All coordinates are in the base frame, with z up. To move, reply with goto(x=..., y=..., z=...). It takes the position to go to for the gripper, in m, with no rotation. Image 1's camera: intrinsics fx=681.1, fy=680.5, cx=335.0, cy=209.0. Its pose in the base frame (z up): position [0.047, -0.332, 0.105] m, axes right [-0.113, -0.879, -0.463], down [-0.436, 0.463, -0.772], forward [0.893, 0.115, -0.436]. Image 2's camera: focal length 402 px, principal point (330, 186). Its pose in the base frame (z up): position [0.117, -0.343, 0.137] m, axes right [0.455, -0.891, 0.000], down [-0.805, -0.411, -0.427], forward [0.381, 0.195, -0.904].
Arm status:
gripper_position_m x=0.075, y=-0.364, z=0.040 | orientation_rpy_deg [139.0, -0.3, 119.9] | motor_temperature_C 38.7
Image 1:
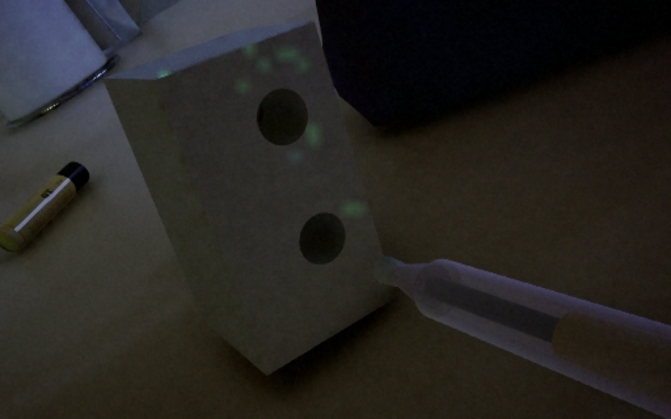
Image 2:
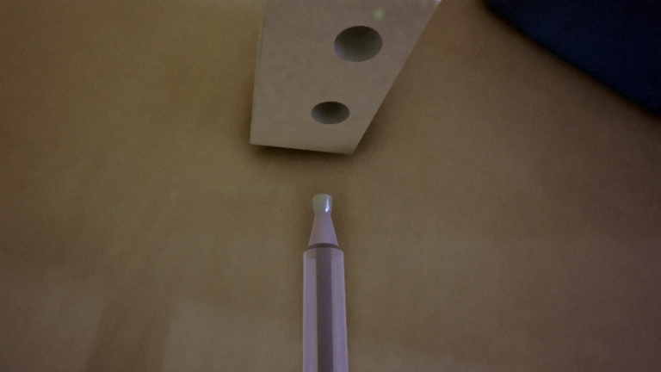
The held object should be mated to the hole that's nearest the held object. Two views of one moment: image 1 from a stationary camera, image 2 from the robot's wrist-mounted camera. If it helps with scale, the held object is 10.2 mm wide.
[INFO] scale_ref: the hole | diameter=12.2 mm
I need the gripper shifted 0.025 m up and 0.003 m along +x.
goto(x=0.078, y=-0.364, z=0.065)
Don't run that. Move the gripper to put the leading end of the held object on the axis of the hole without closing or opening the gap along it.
goto(x=0.076, y=-0.366, z=0.037)
